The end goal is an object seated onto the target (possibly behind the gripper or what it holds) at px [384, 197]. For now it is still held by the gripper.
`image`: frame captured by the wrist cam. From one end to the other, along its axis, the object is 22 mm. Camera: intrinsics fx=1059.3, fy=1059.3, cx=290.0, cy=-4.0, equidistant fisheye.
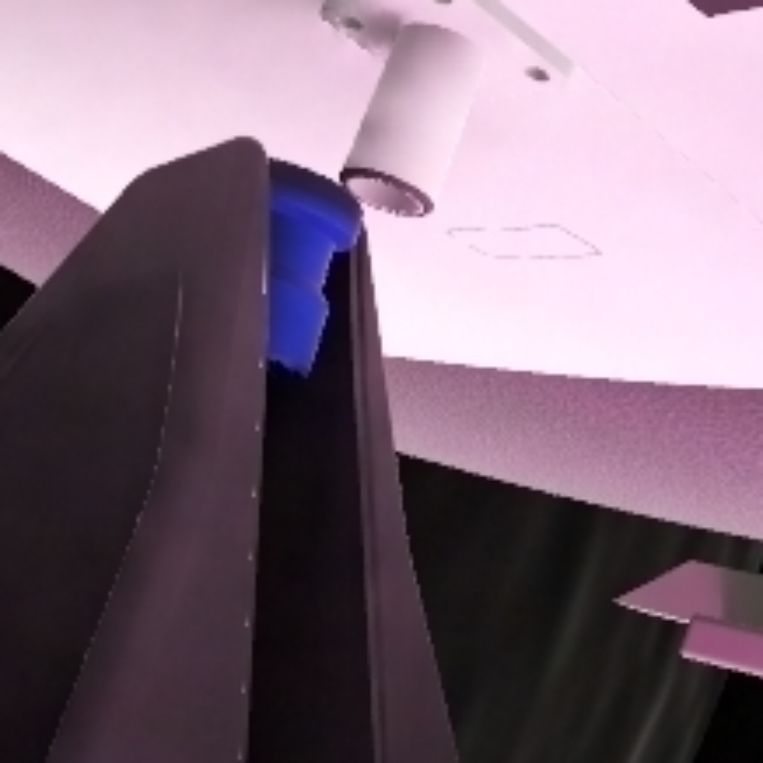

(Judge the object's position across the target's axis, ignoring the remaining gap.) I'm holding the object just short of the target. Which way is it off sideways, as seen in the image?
Left.
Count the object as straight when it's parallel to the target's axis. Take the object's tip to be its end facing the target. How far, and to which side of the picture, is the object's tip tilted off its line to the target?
5° to the left
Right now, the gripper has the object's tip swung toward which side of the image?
Left
